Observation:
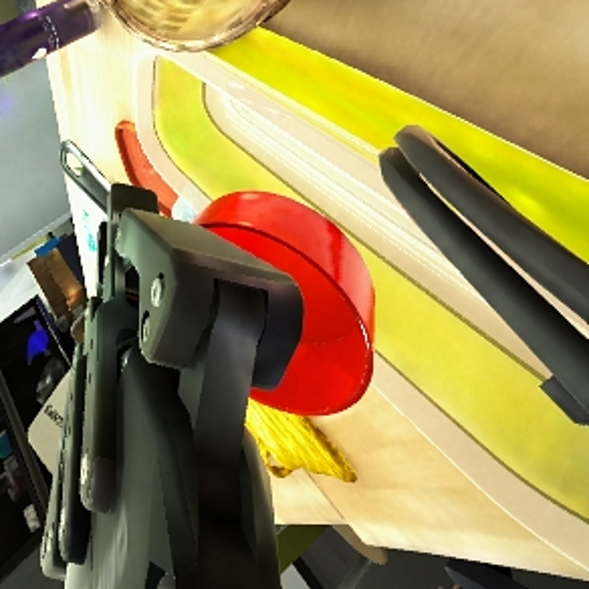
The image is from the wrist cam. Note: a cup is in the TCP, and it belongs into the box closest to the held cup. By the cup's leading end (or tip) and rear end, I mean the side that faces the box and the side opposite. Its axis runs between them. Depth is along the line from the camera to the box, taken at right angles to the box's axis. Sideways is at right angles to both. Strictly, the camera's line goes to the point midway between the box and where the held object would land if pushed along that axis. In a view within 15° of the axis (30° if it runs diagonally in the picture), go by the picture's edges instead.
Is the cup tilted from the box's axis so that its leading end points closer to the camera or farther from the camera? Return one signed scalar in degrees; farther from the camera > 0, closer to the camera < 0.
28

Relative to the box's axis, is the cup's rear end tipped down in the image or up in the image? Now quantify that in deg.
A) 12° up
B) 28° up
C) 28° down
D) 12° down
D

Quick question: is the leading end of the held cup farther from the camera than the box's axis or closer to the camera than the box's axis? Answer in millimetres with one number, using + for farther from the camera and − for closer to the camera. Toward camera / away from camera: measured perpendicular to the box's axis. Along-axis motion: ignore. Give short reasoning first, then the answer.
Leading end at (273, 265), box at (302, 240)
Gap along the axis ≈ 20.0 mm
Pushed straight in, it lands at (302, 239)
Its miss has a component of 0.2 px farther from the camera
Scale that way ≈ 1.16 px/mm
Offset = 0.2 / 1.16 = 0.2 mm
Answer: 0.2

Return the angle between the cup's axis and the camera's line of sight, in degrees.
36°
